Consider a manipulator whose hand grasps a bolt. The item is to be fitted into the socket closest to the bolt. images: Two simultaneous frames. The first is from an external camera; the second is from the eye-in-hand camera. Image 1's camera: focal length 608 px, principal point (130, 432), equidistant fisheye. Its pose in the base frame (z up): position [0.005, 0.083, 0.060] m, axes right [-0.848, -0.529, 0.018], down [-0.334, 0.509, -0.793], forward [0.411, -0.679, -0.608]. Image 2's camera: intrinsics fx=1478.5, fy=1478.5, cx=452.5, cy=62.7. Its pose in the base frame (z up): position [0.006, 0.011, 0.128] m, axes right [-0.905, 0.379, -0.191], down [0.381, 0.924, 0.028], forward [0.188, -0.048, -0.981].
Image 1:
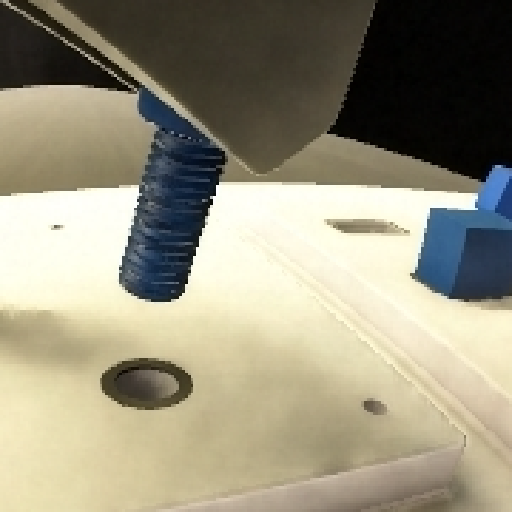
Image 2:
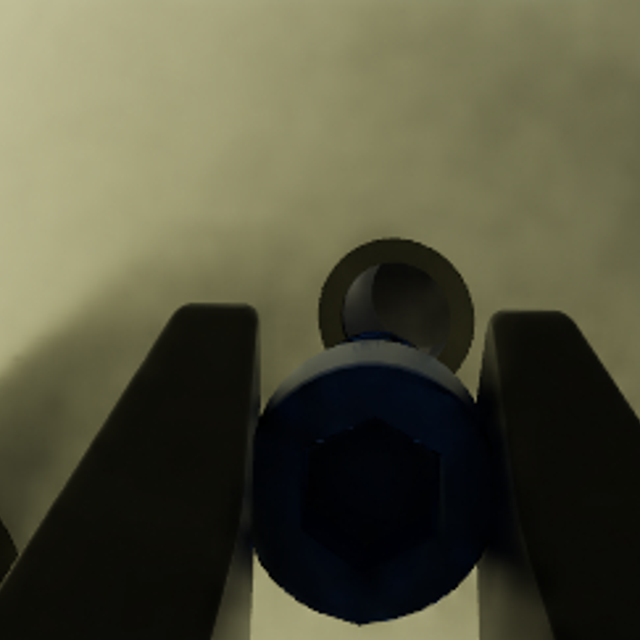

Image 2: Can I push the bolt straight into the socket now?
No. Swing the bolt's rear end 13.6° left and 4.0° down in the image, pivoting on its leading end. Move the bolt 2.3 mm left and 1.7 mm up in the image. Then push it straight in.
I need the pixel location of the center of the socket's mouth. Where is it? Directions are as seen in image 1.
(146, 382)
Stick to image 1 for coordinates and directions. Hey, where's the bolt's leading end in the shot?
(151, 283)
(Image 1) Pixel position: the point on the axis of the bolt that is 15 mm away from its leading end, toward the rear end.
(183, 168)
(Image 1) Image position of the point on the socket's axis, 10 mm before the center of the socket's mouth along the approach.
(149, 316)
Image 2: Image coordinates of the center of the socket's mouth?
(395, 318)
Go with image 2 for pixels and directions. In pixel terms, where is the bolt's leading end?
(374, 389)
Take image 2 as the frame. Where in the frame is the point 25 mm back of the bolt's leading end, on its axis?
(370, 477)
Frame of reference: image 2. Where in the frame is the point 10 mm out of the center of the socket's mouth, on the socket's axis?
(363, 345)
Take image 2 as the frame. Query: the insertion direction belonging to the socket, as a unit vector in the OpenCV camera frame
[0.19, -0.03, 0.98]
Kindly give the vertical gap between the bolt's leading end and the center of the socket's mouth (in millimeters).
15.8 mm
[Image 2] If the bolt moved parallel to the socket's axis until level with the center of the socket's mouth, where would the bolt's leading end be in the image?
(423, 340)
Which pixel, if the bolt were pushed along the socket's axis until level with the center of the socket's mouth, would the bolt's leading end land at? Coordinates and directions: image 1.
(147, 393)
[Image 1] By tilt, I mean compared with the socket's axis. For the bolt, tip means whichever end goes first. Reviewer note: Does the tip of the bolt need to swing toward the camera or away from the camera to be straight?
The tip needs to swing 8.4° toward the camera.
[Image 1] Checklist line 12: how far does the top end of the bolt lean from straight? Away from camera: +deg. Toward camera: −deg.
-8.4°
